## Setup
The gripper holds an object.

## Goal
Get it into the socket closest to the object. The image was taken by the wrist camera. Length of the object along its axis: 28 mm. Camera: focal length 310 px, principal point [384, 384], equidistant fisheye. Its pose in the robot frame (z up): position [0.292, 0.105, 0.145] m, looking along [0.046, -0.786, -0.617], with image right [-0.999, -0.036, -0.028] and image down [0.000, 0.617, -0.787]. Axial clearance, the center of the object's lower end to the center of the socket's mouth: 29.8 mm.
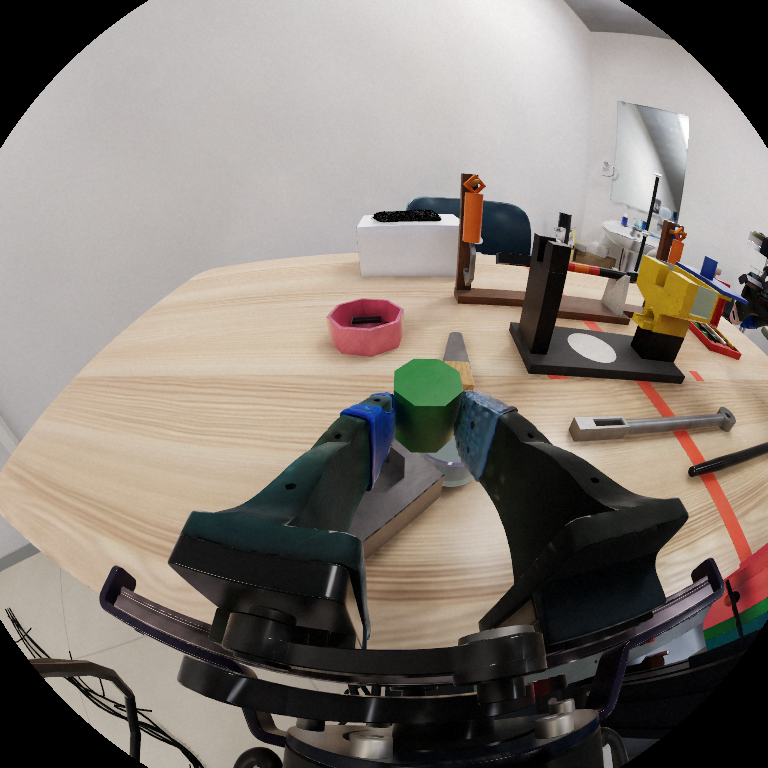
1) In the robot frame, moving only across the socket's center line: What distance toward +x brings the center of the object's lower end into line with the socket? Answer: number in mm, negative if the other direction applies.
21
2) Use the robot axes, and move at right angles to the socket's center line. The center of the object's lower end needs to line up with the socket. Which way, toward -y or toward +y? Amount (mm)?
2 mm -y
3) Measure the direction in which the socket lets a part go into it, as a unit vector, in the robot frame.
[0.00, 0.00, -1.00]
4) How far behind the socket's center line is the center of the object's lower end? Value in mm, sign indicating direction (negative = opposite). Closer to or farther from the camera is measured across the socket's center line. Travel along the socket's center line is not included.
-3
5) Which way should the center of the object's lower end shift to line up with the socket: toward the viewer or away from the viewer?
Away
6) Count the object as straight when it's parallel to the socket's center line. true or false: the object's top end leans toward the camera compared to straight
true
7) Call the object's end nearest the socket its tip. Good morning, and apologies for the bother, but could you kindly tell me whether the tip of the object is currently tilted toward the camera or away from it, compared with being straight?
Away
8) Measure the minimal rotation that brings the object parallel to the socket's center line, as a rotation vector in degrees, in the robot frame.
[6, 0, 0]
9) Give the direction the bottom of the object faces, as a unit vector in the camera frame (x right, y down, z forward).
[0.02, 0.71, 0.70]
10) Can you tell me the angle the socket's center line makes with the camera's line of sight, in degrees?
36.8
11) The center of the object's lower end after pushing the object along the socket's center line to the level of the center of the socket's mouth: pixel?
[419, 470]
